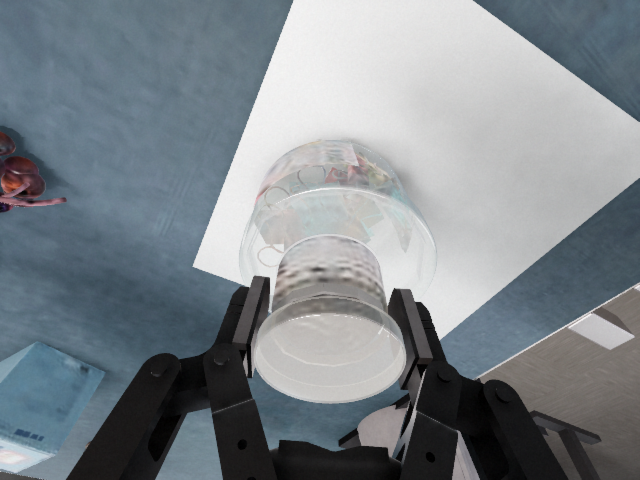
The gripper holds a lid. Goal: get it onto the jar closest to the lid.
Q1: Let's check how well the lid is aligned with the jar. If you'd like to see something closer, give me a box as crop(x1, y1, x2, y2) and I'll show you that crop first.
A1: crop(230, 220, 440, 430)
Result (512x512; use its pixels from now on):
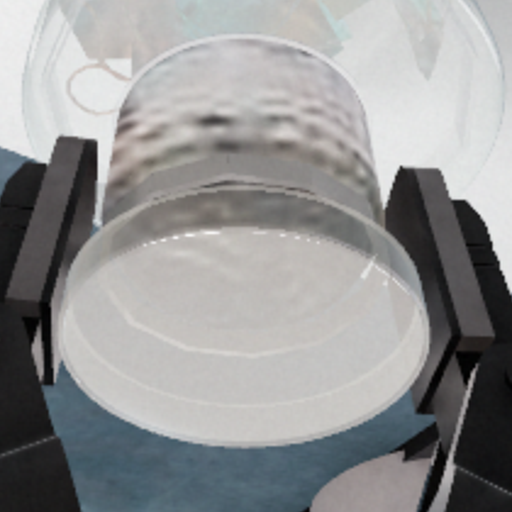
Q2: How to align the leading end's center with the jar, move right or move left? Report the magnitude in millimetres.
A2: 0.0 mm
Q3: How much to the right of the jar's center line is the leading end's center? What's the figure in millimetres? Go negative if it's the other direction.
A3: 0.0
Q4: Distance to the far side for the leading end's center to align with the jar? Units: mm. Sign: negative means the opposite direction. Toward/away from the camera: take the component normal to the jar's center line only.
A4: 4.3
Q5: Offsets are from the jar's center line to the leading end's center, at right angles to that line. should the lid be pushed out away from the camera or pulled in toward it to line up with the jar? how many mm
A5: pushed out away from the camera, 4.3 mm
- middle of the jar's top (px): [242, 275]
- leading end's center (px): [242, 310]
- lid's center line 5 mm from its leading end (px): [242, 337]
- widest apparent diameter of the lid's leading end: 357 px
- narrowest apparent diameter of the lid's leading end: 221 px
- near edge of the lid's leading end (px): [242, 185]
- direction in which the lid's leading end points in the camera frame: [0.02, -0.59, 0.81]
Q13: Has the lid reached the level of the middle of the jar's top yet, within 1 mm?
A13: no
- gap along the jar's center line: 10.2 mm
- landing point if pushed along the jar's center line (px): [242, 260]
